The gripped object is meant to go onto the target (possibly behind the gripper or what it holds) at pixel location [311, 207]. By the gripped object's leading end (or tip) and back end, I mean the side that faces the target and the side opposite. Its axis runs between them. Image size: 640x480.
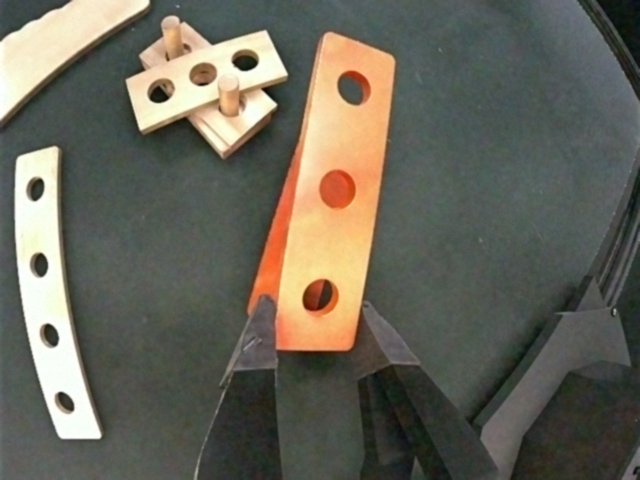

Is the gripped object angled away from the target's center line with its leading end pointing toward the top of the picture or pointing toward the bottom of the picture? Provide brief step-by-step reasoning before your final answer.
Leading end at [334, 191]
10 mm back along its center line: [346, 191]
If it were straight, that would be at [342, 185]
The difference has a component of 5.3 px toward the bottom of the picture
At about 3.13 px/mm, that's 5.3 / 3.13 = 1.7 mm
Its back end leans asin(1.7 / 10) = 10° that way, so its leading end points toward the top of the picture
=> up
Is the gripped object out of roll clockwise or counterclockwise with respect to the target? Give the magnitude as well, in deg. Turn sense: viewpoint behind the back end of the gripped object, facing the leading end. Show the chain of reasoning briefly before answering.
Across its leading end, its midline runs from [308, 344] to [357, 49]
Matched to the target, that would run from [285, 342] to [377, 58]
So it's rolled about 9° counterclockwise
=> 9 degrees counterclockwise
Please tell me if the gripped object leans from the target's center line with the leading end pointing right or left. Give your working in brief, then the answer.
Leading end at [334, 191]
10 mm back along its center line: [346, 191]
If it were straight, that would be at [342, 185]
The difference has a component of 4.1 px right
At about 3.07 px/mm, that's 4.1 / 3.07 = 1.3 mm
Its back end leans asin(1.3 / 10) = 7° that way, so its leading end points left
=> left
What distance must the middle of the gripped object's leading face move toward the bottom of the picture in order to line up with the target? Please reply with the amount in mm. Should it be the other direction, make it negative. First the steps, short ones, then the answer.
Leading end at [334, 191], target at [311, 207]
Gap along the axis ≈ 38.8 mm
Pushed straight on, it lands at [311, 208]
Its miss has a component of 0.6 px toward the bottom of the picture
Scale that way ≈ 2.18 px/mm
Offset = 0.6 / 2.18 = 0.3 mm
=> -0.3
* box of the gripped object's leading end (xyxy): [267, 36, 391, 344]
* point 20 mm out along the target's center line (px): [322, 200]
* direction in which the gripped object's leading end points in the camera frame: [-0.35, -0.12, 0.93]
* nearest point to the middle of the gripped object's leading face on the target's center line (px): [335, 191]
